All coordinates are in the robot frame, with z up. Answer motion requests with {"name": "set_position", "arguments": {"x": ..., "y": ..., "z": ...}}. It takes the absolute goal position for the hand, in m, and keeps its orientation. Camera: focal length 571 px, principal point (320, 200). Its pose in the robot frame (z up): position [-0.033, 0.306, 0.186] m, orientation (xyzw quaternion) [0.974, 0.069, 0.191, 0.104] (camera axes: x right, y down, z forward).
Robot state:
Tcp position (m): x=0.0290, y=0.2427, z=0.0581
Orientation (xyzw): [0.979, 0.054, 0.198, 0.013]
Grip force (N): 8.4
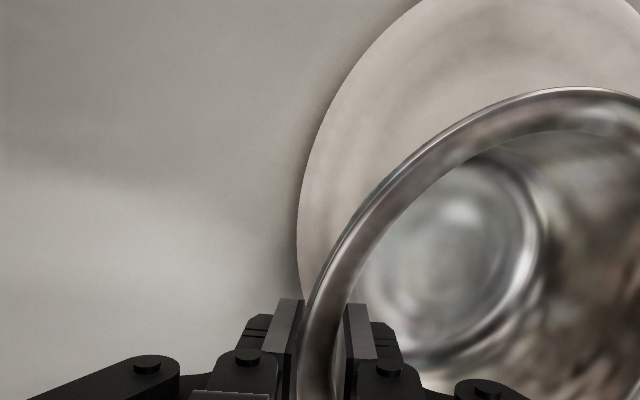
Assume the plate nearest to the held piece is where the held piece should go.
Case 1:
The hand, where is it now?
x=0.0290, y=0.2427, z=0.0581
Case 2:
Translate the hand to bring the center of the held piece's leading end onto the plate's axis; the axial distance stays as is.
{"name": "set_position", "arguments": {"x": 0.0685, "y": 0.2606, "z": 0.0581}}
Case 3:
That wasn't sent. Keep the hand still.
{"name": "set_position", "arguments": {"x": 0.0290, "y": 0.2427, "z": 0.0581}}
